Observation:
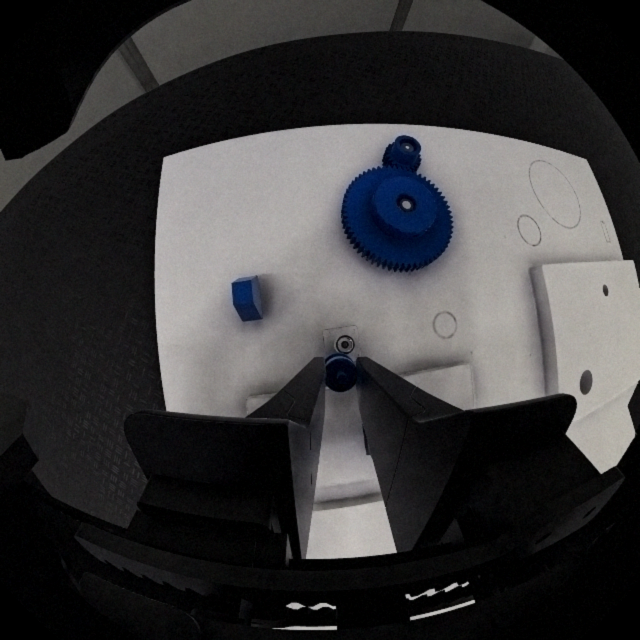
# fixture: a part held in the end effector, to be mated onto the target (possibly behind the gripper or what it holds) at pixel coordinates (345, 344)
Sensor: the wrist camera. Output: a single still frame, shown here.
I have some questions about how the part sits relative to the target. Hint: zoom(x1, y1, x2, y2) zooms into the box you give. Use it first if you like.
zoom(280, 310, 390, 420)
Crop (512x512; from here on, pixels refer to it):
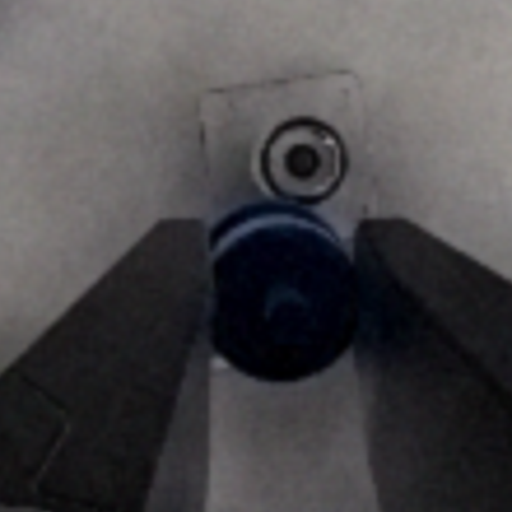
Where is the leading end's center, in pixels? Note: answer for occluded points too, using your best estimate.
(268, 273)
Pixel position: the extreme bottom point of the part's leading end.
(267, 349)
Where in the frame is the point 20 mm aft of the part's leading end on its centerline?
(288, 318)
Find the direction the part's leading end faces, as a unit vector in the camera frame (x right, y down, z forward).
[-0.02, -0.01, 1.00]
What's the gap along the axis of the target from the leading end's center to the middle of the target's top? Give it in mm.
Unclear from nearly end-on: roughly 0 to 9 mm. A look from the side would help.
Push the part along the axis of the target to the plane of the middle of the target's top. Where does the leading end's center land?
(267, 272)
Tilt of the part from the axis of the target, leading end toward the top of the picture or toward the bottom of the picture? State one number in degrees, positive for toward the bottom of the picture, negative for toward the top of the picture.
-6.3
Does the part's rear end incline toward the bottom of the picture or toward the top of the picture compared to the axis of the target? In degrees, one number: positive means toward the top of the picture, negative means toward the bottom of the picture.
-6.3
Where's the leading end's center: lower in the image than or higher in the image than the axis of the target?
Lower
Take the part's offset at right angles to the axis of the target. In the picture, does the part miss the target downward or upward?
It misses downward in the picture.
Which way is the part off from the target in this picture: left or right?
left
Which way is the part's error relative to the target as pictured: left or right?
Left
